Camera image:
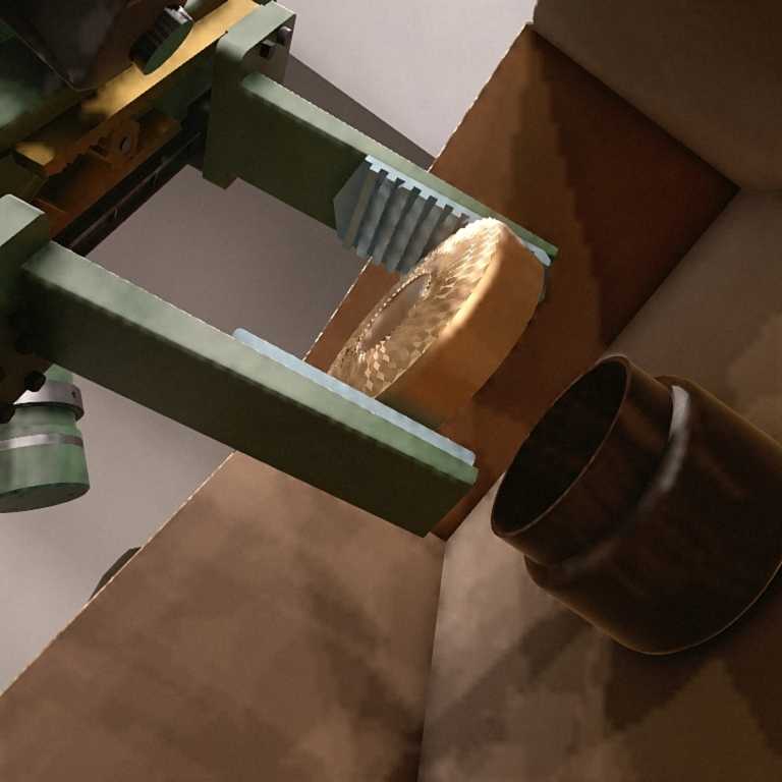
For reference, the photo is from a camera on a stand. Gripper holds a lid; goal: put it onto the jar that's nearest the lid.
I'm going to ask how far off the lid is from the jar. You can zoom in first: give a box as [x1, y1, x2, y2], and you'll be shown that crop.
[280, 170, 710, 600]
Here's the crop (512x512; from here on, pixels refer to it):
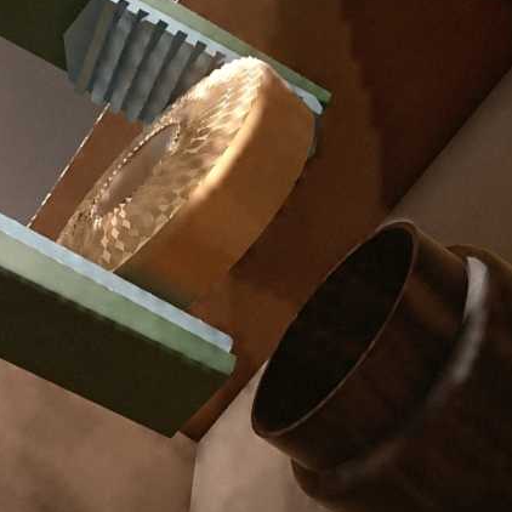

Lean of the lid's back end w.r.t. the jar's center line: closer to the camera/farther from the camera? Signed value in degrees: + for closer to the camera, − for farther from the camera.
13

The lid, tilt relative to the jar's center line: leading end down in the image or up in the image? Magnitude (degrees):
Down, 7°

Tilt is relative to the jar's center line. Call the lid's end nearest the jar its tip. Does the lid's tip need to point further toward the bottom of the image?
No

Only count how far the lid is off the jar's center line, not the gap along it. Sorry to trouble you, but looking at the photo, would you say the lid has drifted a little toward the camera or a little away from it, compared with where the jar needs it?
toward

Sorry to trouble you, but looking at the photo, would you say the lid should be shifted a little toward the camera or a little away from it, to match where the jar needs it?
away
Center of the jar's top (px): x=328, y=327
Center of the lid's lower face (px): x=192, y=222
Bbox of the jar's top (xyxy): [250, 220, 418, 438]
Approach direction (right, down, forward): [0.82, 0.57, 0.06]
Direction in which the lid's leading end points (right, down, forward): [0.73, 0.62, 0.29]
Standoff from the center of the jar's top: 0.0314 m
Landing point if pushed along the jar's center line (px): x=337, y=323
